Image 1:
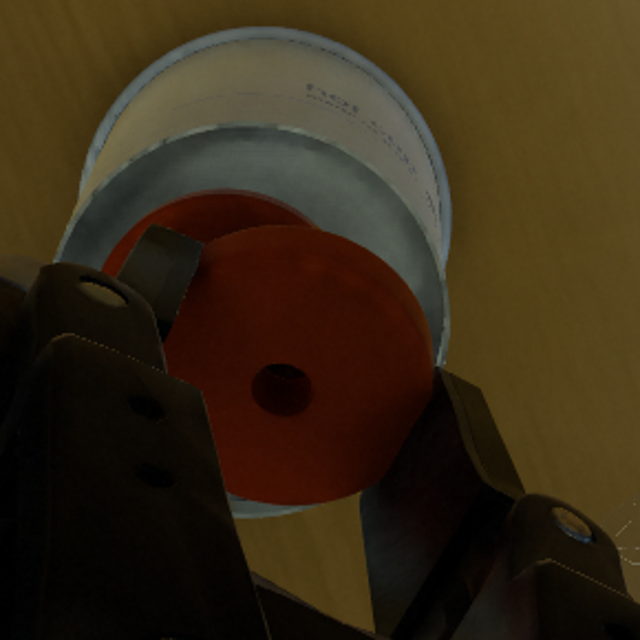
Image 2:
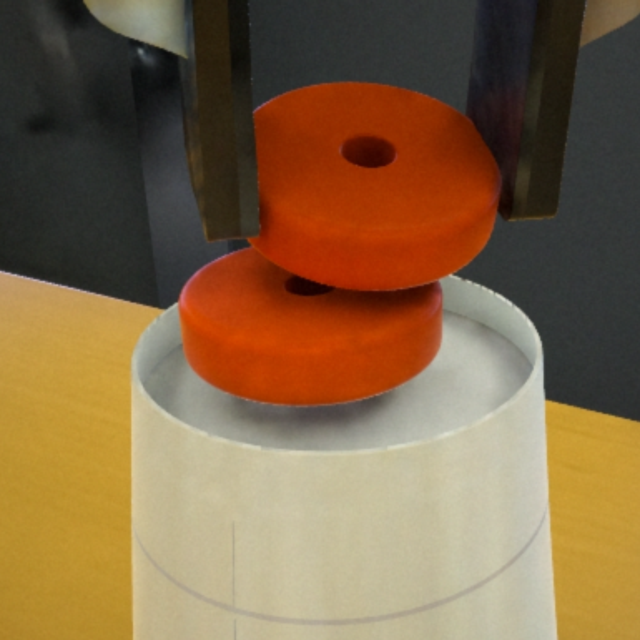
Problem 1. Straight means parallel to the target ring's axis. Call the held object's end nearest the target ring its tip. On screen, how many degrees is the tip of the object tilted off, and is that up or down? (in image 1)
16.6°, up
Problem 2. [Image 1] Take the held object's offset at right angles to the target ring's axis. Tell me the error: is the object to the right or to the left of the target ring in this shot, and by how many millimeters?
To the right, 9.3 millimeters
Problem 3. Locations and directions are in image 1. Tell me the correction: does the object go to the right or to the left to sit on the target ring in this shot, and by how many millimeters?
To the left, 9.3 millimeters
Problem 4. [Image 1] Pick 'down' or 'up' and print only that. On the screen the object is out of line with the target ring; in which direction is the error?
down
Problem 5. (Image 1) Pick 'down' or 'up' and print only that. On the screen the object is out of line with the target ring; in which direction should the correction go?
up
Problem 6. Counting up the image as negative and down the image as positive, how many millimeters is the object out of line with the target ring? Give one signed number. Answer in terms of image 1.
+0.7 mm
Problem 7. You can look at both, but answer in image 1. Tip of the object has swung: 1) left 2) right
2
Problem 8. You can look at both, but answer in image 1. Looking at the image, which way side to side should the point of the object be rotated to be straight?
Left
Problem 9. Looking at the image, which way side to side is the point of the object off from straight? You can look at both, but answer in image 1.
Right
